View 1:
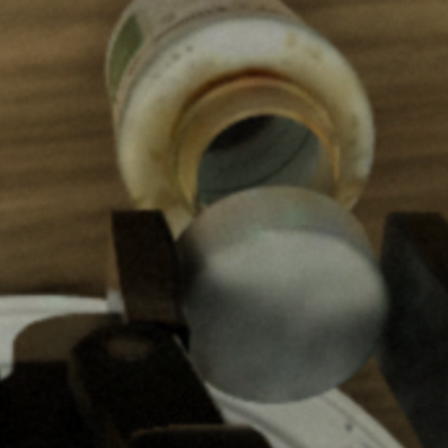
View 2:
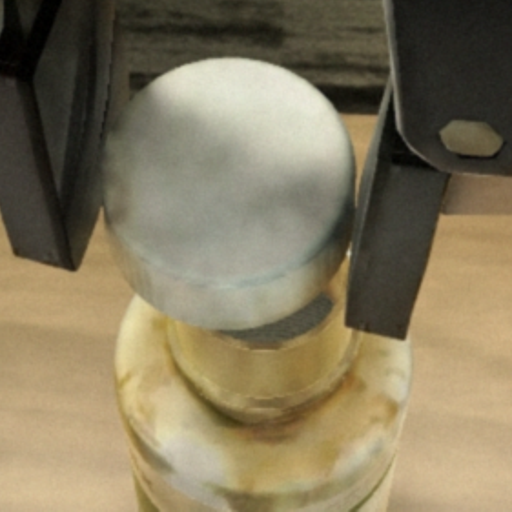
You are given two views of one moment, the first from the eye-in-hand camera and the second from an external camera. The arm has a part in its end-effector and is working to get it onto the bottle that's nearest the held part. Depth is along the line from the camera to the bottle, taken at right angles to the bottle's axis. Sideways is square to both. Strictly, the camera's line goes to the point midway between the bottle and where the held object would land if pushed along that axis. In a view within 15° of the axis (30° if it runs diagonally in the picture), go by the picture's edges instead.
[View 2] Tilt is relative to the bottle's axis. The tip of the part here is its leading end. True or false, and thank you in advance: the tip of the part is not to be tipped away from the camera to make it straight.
True

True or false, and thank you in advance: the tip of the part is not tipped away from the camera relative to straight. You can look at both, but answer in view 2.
False

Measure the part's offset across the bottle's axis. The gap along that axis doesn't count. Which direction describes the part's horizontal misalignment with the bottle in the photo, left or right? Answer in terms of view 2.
Left

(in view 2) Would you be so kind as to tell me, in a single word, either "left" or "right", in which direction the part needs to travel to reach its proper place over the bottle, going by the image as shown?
right

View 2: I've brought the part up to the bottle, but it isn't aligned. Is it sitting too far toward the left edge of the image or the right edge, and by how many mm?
The left edge, 4.1 mm

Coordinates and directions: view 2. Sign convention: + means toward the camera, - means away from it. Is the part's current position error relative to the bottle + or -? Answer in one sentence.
The error is +.
